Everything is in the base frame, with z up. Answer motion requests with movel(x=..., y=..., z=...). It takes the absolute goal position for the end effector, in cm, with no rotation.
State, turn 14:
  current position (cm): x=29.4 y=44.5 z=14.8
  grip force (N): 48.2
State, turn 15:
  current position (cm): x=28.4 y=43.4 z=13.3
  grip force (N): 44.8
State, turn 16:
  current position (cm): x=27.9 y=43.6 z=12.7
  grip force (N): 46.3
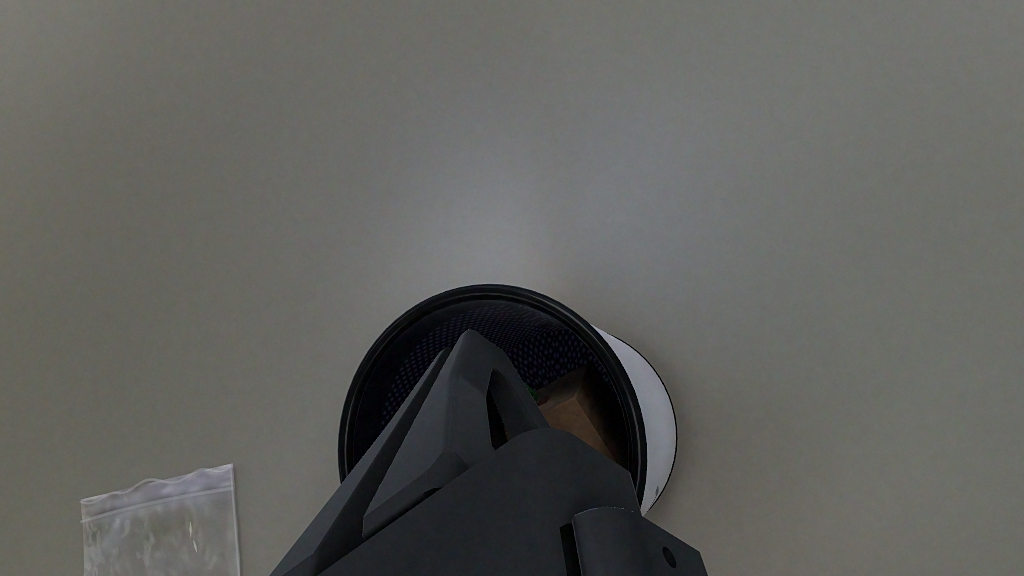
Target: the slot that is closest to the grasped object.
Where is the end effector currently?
x=27.9 y=43.6 z=12.7

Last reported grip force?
46.3 N

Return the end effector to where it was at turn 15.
movel(x=28.4, y=43.4, z=13.3)
